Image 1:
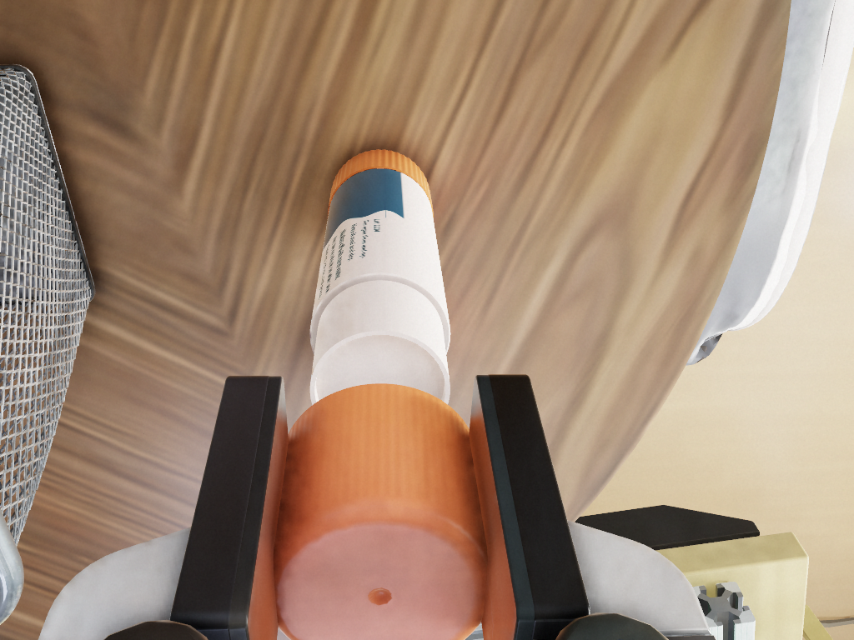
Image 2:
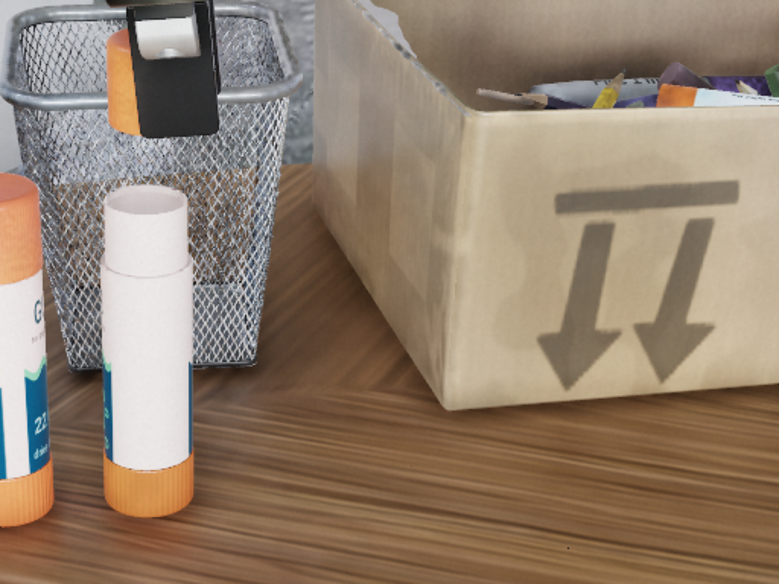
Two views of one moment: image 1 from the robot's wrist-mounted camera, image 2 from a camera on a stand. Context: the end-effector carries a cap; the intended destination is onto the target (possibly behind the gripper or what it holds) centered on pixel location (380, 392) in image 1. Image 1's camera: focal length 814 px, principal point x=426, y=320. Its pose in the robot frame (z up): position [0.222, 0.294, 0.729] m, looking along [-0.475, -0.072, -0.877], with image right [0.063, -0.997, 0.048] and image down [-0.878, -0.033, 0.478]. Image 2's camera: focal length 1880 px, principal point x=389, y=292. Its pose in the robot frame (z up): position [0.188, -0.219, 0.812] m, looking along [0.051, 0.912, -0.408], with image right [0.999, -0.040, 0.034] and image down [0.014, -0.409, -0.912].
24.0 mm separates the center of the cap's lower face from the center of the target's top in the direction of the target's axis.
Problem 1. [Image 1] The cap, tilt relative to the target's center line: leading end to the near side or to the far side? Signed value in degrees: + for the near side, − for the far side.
1
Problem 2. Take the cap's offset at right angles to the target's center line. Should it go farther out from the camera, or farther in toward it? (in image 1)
Farther out from the camera, 4 mm.
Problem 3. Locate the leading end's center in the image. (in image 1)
x=380, y=463
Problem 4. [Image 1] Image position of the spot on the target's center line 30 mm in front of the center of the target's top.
x=379, y=512
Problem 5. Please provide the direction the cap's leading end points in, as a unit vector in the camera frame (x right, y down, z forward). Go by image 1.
[-0.05, -0.49, 0.87]
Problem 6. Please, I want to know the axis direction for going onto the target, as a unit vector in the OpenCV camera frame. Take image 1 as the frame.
[-0.05, -0.48, 0.88]
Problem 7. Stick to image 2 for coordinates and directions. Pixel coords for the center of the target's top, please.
x=145, y=199
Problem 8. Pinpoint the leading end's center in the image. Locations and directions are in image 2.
x=157, y=120
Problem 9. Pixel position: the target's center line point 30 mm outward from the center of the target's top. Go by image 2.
x=143, y=100
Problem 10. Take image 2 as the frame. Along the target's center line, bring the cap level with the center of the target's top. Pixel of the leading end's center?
x=158, y=199
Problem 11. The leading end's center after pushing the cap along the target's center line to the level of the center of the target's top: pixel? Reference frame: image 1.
x=380, y=373
